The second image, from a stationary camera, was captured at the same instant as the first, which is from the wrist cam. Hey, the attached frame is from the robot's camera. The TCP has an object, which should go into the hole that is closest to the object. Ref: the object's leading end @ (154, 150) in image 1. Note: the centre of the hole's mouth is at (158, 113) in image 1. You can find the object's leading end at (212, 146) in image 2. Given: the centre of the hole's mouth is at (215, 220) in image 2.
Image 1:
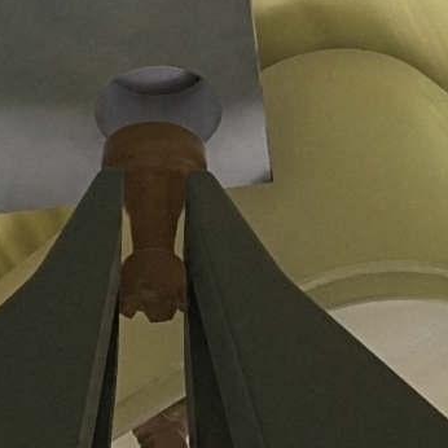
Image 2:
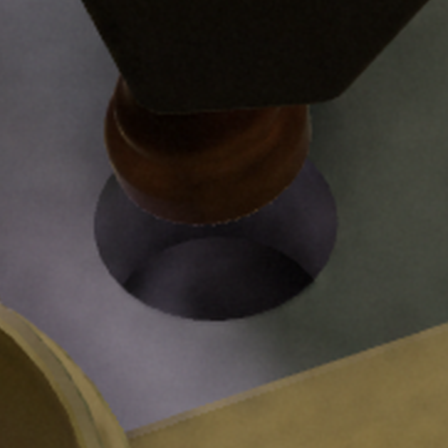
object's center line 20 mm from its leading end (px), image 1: (153, 274)
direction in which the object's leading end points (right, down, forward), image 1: [0.00, -0.72, 0.69]
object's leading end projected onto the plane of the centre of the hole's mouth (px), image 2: (214, 212)

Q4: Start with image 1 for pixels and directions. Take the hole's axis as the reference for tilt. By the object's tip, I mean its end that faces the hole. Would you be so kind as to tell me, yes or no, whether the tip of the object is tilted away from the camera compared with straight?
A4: No

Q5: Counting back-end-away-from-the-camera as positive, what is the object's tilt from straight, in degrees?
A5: 9.2 degrees
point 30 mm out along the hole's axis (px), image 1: (162, 274)

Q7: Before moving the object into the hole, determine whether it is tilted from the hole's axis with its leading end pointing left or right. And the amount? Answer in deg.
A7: right, 1.2°

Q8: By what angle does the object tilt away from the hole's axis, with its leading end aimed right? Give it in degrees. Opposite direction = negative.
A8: +1.2
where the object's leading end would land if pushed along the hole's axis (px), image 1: (153, 113)
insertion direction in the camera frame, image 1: [-0.02, -0.60, 0.80]
